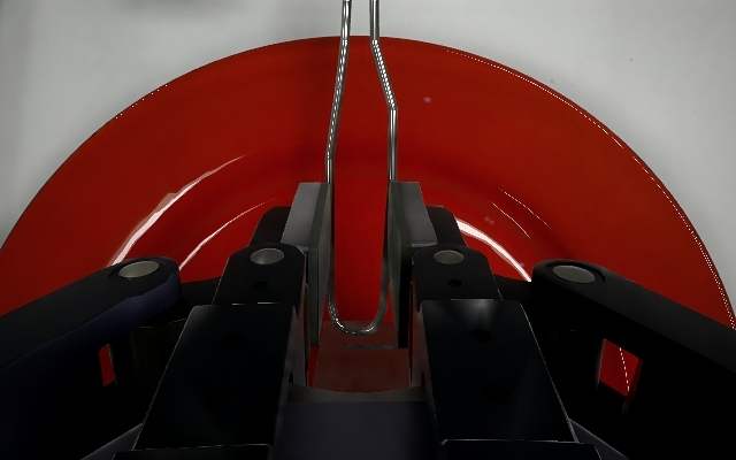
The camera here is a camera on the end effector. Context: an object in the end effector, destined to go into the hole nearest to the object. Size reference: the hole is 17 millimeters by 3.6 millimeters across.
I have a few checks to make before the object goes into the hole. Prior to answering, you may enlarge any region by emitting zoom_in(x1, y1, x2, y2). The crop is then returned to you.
zoom_in(150, 40, 530, 420)
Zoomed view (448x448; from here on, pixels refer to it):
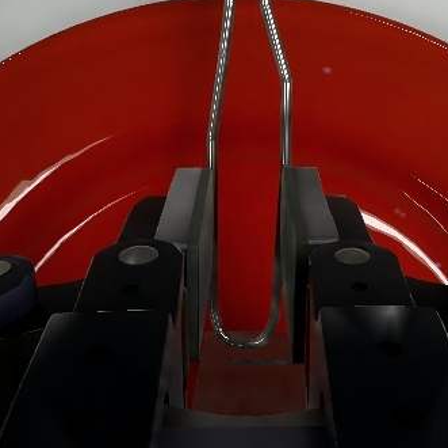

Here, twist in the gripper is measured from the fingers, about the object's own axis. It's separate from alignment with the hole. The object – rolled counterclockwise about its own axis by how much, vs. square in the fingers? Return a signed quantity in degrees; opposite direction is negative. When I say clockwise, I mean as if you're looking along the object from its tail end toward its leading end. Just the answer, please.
-15

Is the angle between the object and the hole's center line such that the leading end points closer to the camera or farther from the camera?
farther

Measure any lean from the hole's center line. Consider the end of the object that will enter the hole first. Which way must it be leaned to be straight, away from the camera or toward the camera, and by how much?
Toward the camera, 10°

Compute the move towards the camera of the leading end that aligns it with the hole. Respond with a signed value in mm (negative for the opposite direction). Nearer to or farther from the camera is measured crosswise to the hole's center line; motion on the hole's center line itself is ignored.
-8

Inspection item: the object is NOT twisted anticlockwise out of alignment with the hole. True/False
True

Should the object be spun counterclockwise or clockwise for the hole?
Counterclockwise
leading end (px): (242, 348)
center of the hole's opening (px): (267, 361)
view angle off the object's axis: 64°
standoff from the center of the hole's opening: 5 mm
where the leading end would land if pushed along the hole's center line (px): (241, 371)
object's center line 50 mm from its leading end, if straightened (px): (247, 111)
